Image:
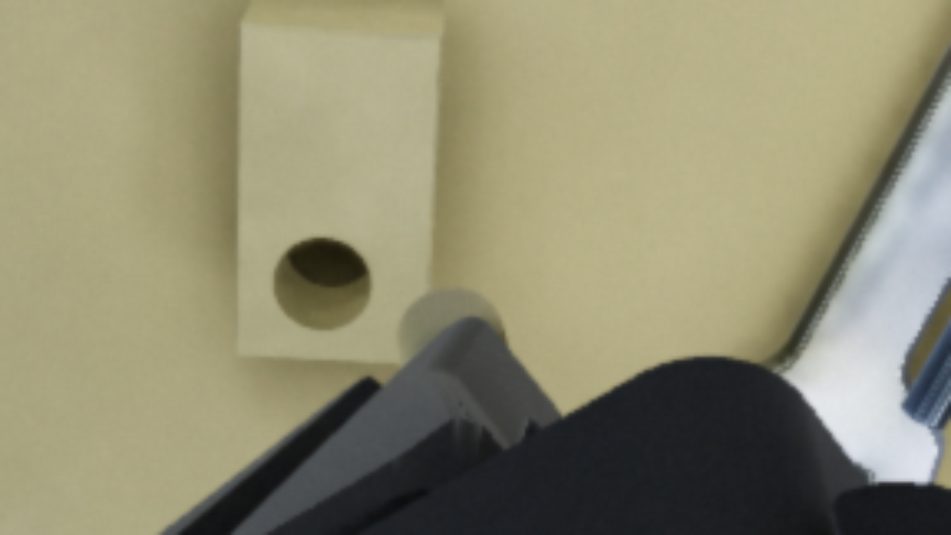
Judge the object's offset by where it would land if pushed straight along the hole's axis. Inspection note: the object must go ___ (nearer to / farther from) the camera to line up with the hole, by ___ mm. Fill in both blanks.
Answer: Farther from, 7.3 mm

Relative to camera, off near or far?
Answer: Near

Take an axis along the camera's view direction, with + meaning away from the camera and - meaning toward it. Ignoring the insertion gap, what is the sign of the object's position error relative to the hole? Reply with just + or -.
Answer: -

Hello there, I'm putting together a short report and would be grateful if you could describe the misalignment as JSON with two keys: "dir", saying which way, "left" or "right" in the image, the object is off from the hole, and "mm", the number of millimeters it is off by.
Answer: {"dir": "right", "mm": 14.9}

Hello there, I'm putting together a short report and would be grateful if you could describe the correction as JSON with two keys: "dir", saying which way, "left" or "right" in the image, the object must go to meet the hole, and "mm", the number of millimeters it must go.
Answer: {"dir": "left", "mm": 14.9}

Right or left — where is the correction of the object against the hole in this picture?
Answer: Left
